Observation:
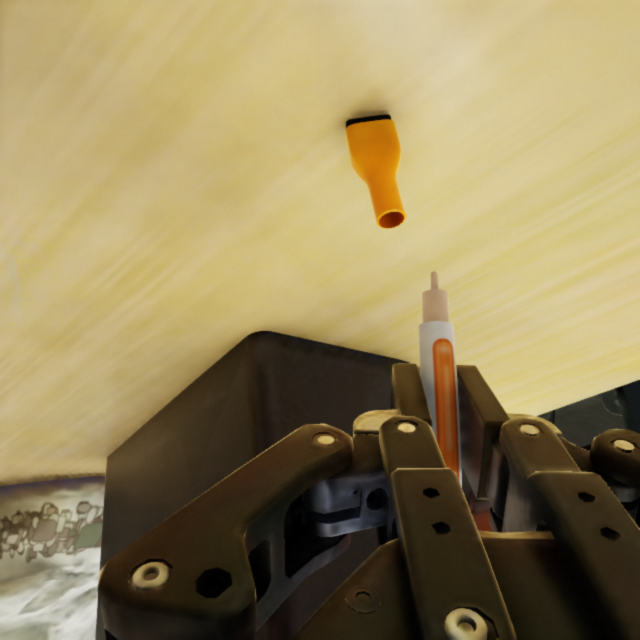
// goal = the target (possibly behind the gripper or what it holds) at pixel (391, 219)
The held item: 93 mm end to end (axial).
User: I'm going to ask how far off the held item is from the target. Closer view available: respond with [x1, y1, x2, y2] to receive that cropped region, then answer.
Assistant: [320, 100, 570, 350]
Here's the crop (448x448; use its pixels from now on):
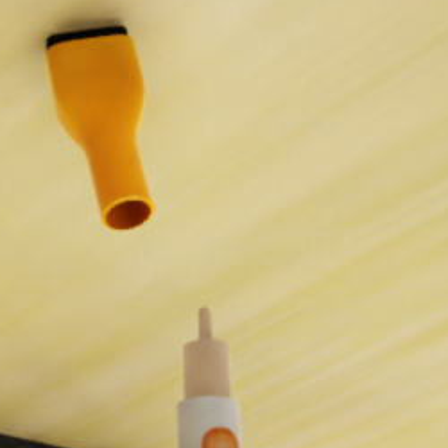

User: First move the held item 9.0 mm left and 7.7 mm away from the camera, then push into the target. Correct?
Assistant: No. Swing the held item's back end 12° right and 7° toward the camera, pivoting on its leading end. Then make that move, and push it straight in.

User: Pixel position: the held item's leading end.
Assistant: [204, 307]

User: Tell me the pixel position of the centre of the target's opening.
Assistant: [127, 215]

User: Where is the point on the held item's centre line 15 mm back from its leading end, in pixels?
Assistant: [207, 390]

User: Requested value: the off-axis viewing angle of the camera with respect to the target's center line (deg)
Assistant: 53

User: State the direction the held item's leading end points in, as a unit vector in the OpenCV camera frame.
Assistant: [0.03, -0.95, 0.32]

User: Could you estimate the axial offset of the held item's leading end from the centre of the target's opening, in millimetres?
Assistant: 29.0

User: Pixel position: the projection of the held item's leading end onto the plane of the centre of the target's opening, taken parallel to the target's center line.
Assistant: [168, 176]

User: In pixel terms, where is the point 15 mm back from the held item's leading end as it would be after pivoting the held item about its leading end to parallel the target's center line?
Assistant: [225, 383]
